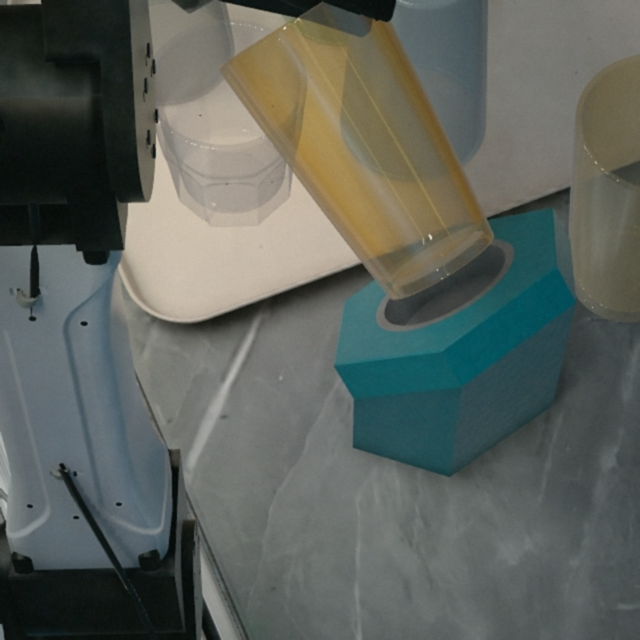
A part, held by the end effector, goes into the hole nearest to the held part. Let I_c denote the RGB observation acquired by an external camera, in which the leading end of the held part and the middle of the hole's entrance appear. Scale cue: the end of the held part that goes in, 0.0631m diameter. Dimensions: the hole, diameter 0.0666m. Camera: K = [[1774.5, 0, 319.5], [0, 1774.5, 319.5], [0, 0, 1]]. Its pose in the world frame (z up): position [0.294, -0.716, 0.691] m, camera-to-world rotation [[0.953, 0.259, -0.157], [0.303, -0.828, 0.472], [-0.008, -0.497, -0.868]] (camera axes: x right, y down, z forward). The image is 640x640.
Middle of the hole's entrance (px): [444, 284]
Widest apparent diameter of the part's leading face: 122 px
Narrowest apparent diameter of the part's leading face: 20 px
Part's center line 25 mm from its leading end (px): [416, 224]
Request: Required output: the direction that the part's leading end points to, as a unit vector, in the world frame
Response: [0.70, -0.46, -0.55]
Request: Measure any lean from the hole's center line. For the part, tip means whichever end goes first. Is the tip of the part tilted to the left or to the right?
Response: The tip is tilted to the right.
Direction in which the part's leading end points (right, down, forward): [0.53, 0.83, 0.16]
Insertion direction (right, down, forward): [0.48, 0.80, 0.37]
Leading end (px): [442, 267]
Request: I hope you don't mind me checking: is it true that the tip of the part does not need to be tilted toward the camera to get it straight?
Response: Yes
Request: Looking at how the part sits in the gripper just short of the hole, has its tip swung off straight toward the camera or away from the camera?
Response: Its tip has swung 13° toward the camera.
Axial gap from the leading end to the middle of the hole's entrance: 8.2 mm
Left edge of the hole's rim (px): [385, 317]
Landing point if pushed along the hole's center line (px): [450, 281]
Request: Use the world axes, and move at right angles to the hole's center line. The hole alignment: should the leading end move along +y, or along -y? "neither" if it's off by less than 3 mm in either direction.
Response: neither
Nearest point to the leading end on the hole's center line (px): [436, 271]
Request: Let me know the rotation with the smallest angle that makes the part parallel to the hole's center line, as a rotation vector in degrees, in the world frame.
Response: [8, 10, 2]
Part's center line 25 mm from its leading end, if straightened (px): [419, 226]
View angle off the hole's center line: 67°
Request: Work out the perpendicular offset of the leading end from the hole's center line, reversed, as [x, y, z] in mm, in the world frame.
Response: [-2.5, -1.9, -1.2]
